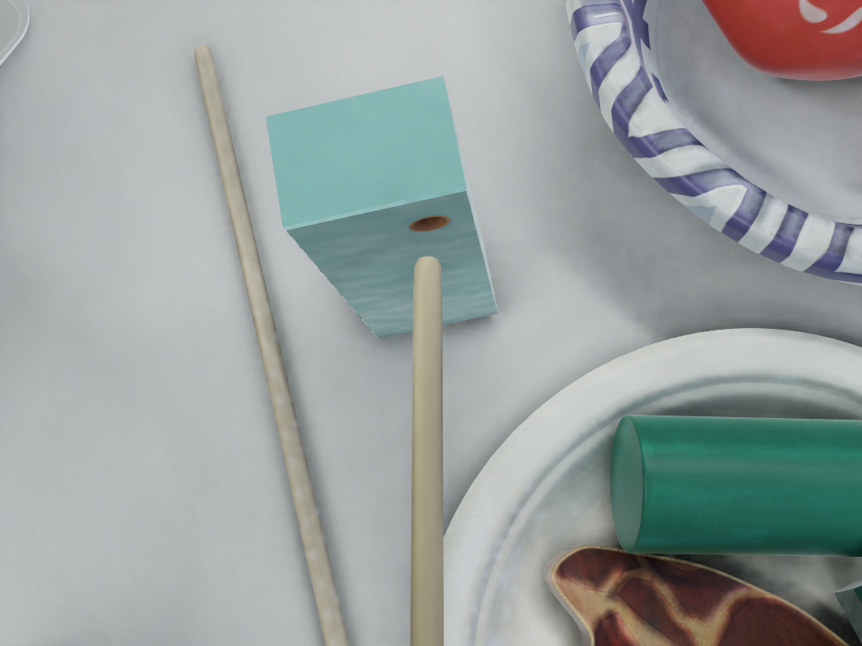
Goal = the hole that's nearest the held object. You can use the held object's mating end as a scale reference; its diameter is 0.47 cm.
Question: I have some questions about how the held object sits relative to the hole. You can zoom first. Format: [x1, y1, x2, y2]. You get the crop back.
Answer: [300, 160, 570, 430]
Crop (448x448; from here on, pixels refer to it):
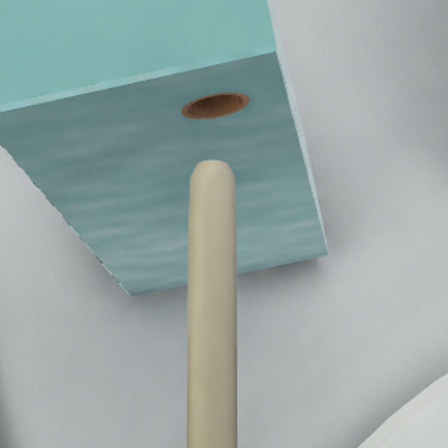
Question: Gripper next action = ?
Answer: Tilt the held object's tail end 10° right and 5° away from the camera, pivoting on its leading end. Shift the held object 1 mm right and 3 mm away from the camera. Then slide it straight in.
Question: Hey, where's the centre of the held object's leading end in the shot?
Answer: (212, 166)
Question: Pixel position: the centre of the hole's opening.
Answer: (215, 106)
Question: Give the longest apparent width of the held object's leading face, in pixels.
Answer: 44 px
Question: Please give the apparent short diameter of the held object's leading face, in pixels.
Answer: 17 px
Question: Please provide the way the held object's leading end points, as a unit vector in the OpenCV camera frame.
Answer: [0.00, -0.95, 0.32]
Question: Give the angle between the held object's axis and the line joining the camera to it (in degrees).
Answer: 68°
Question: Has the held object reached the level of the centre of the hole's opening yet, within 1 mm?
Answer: no
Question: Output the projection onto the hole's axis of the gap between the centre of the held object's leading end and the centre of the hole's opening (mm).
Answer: 7 mm
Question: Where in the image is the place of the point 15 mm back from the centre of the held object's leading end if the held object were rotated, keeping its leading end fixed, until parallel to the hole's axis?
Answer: (240, 310)
